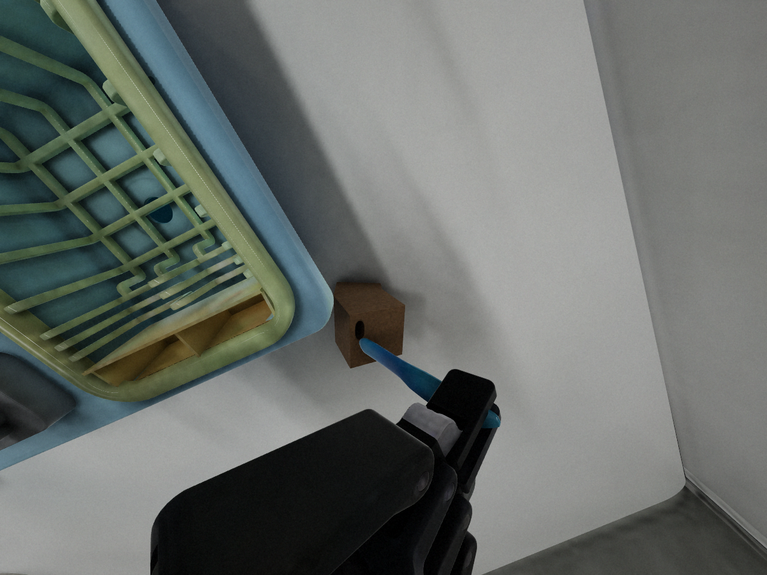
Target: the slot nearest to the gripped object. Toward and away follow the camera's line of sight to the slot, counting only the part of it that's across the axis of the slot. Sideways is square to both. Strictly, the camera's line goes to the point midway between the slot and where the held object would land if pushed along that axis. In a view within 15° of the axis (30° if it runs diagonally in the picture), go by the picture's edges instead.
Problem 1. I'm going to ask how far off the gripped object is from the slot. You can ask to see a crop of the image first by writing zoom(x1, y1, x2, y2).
zoom(310, 290, 410, 390)
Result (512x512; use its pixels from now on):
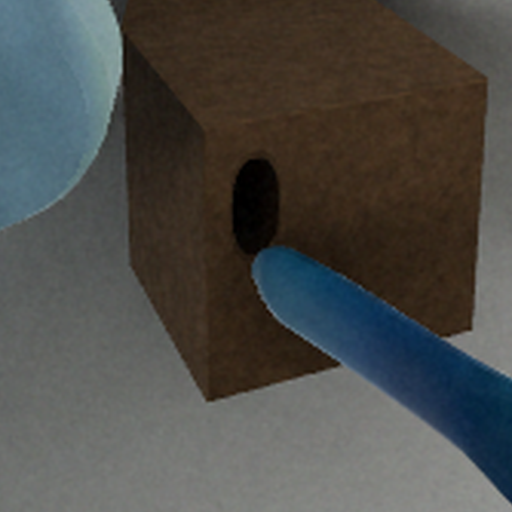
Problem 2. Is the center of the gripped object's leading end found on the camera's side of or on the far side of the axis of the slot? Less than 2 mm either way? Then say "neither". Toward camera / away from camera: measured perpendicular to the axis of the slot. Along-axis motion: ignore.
Far side
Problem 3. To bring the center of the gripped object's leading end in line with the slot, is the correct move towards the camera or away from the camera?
Towards
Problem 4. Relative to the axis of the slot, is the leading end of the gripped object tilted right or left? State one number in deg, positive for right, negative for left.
-13
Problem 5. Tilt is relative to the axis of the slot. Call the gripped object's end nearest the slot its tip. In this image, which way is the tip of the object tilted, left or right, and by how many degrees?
Left, 13 degrees
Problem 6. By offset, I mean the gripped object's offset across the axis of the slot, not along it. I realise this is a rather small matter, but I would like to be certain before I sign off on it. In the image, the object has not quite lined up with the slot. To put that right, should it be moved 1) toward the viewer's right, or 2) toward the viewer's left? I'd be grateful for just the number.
1
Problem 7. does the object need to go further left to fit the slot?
no
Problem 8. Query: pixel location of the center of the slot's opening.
x=255, y=207
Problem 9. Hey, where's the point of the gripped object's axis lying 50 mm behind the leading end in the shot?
x=494, y=420
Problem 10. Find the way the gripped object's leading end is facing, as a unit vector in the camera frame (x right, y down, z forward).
[-0.61, -0.17, 0.78]
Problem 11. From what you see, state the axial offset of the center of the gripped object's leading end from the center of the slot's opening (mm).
7.0 mm
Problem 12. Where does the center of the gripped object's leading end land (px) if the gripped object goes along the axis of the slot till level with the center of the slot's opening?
x=240, y=245
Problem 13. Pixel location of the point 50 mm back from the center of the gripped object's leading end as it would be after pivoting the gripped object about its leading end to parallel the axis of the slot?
x=421, y=491
